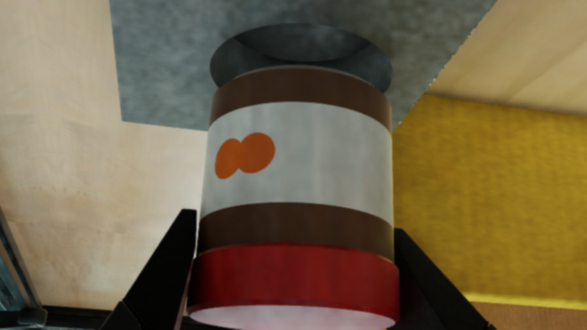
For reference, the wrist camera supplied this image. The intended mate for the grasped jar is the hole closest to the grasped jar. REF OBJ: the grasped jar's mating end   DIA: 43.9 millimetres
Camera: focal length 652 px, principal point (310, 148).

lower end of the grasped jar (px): (301, 105)
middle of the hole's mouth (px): (301, 76)
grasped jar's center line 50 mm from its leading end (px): (293, 311)
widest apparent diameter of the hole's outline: 183 px
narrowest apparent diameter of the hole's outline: 93 px
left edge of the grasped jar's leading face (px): (213, 101)
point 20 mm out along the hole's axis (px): (298, 150)
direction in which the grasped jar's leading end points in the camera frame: [0.03, -0.93, 0.38]
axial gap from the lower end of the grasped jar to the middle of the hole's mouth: 6.5 mm
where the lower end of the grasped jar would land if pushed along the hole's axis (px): (302, 82)
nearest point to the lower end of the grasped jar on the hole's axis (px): (300, 99)
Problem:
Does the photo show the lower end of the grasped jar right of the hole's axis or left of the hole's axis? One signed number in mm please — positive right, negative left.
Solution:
0.3
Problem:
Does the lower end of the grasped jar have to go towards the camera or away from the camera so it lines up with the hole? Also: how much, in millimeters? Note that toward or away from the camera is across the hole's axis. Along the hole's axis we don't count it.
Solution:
towards, 2.9 mm
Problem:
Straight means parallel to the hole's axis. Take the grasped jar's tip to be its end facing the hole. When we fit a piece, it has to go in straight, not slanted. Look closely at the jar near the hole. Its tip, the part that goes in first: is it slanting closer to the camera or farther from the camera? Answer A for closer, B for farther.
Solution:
A
